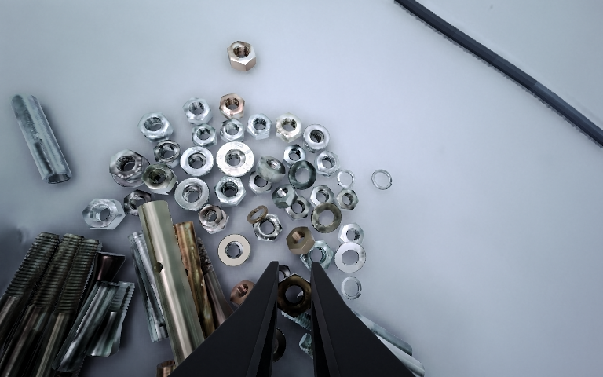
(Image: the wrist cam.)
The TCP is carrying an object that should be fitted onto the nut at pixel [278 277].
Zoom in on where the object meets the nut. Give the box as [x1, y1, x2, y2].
[240, 240, 340, 340]
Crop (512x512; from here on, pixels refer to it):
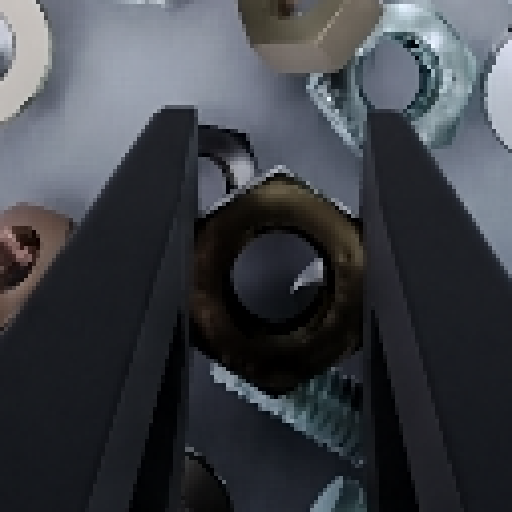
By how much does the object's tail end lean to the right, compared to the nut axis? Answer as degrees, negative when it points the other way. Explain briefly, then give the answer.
Leading end at (276, 270)
10 mm back along its center line: (279, 289)
If it were straight, that would be at (294, 287)
The difference has a component of 15.5 px to the left
At about 12.83 px/mm, that's 15.5 / 12.83 = 1.2 mm
Its tail end leans asin(1.2 / 10) = 7° that way, so its leading end points to the right
=> -7
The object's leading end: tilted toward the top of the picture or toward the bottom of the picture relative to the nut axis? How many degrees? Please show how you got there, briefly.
Leading end at (276, 270)
10 mm back along its center line: (279, 289)
If it were straight, that would be at (294, 287)
The difference has a component of 1.6 px toward the bottom of the picture
At about 14.0 px/mm, that's 1.6 / 14.0 = 0.1 mm
Its tail end leans asin(0.1 / 10) = 1° that way, so its leading end points toward the top of the picture
=> 1 degree up
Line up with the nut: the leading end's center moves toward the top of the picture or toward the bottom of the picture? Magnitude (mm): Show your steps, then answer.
Leading end at (276, 270), nut at (198, 192)
Gap along the axis ≈ 15.9 mm
Pushed straight on, it lands at (254, 249)
Its miss has a component of 57.2 px toward the bottom of the picture
Scale that way ≈ 11.04 px/mm
Offset = 57.2 / 11.04 = 5.2 mm
=> 5.2 mm up
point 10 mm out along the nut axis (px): (207, 201)
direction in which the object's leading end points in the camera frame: [-0.04, 0.26, 0.96]
